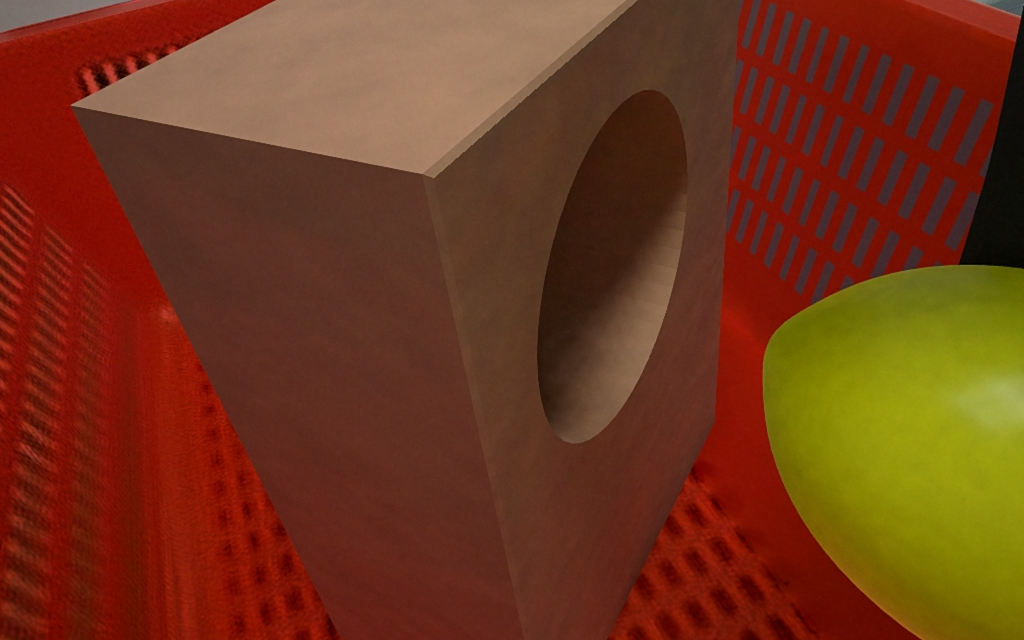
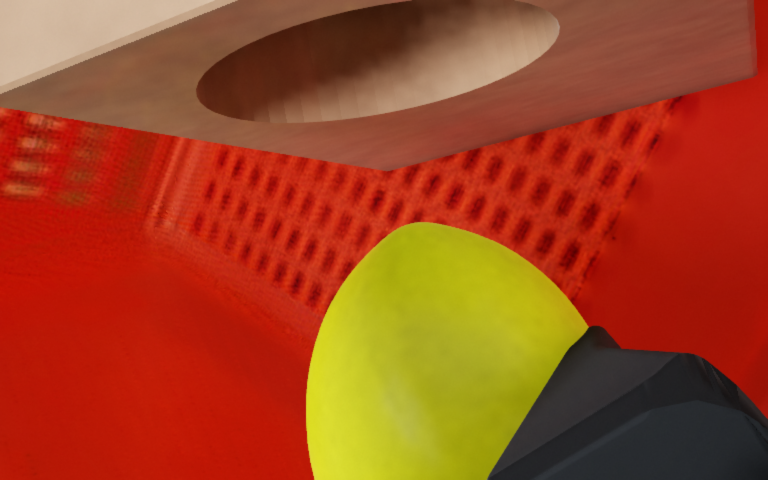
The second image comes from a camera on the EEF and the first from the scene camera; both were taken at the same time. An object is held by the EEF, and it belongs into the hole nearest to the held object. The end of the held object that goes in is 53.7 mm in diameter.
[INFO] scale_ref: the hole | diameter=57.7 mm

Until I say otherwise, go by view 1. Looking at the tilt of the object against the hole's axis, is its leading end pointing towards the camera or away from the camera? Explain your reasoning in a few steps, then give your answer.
If it were straight, the object would be seen about 81° from end-on
It's seen about 91° from end-on
Its back end leans 91 - 81 = 10° away from the camera, so its leading end points towards the camera
Final answer: Towards

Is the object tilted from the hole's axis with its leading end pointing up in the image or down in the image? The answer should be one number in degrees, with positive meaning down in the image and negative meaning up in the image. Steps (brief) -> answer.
Leading end at (770, 338)
30 mm back along its center line: (965, 441)
If it were straight, that would be at (994, 394)
The difference has a component of 55.0 px down in the image
At about 7.24 px/mm, that's 55.0 / 7.24 = 7.6 mm
Its back end leans asin(7.6 / 30) = 15° that way, so its leading end points up in the image
Final answer: -15

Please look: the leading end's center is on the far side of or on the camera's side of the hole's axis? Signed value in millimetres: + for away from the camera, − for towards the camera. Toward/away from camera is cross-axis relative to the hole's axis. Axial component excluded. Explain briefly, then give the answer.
View 1: leading end at (770, 338), hole at (623, 272)
View 2: leading end at (409, 224), hole at (378, 72)
Let g be the gap along the axis, d the offset away from view 1's camera, and s the offset downward in view 1
s ≈ 4.6 mm
In view 1 it looks 23.8 mm out along the axis: 0.94 g + 0.34 d - 0.01 s = 23.8
In view 2 it looks 0.5 mm across the axis (right is positive): 0.95 d - 0.3 s = 0.5
Solving: g = 24.7 mm, d = 2.0 mm
Final answer: 2.0

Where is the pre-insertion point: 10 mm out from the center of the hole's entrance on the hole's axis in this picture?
(682, 286)

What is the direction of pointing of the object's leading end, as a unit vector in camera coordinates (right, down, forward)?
[-0.83, -0.48, 0.27]

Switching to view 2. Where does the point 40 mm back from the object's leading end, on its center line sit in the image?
(467, 440)

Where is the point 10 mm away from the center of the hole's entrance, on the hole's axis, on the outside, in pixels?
(389, 132)

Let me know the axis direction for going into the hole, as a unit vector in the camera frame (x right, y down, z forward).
[-0.18, -0.98, 0.08]

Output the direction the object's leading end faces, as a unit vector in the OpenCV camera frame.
[-0.26, -0.94, -0.21]

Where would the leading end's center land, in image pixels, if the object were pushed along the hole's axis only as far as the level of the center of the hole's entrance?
(383, 79)

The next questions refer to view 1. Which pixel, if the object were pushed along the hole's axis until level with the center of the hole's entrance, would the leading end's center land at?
(620, 301)
